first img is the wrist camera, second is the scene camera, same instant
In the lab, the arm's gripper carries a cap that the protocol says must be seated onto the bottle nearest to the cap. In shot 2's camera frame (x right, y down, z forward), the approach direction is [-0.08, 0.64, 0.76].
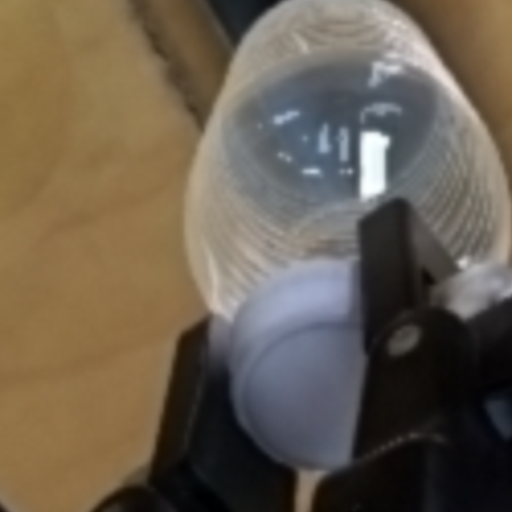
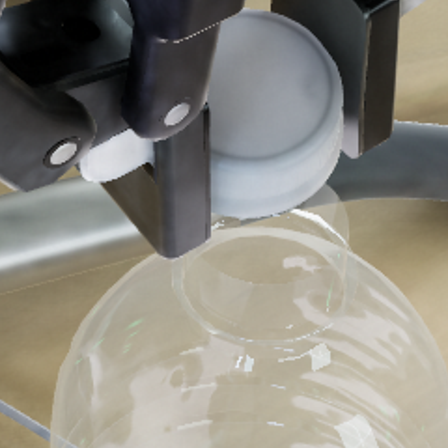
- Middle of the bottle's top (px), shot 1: [353, 284]
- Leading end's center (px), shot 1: [330, 346]
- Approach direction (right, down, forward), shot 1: [0.01, -0.29, 0.96]
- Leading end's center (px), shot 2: [242, 131]
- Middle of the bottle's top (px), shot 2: [264, 267]
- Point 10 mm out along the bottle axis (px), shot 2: [266, 221]
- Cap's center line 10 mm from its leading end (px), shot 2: [246, 95]
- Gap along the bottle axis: 28 mm
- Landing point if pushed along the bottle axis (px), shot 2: [235, 263]
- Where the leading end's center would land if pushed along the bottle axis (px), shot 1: [327, 281]

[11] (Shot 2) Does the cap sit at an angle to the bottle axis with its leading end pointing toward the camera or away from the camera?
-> Away

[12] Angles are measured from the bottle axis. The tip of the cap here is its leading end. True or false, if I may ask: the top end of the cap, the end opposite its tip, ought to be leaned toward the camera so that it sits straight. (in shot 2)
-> False

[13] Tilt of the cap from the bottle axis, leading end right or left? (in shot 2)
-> Left

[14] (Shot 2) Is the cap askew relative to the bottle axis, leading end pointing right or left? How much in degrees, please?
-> 2° left

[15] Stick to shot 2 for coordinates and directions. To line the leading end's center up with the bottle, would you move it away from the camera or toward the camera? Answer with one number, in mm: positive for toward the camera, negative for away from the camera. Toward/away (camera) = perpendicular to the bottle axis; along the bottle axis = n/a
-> 0

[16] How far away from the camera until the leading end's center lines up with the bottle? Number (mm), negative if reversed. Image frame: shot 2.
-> 0

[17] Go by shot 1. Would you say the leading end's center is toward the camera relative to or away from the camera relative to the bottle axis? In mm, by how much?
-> 1 mm toward
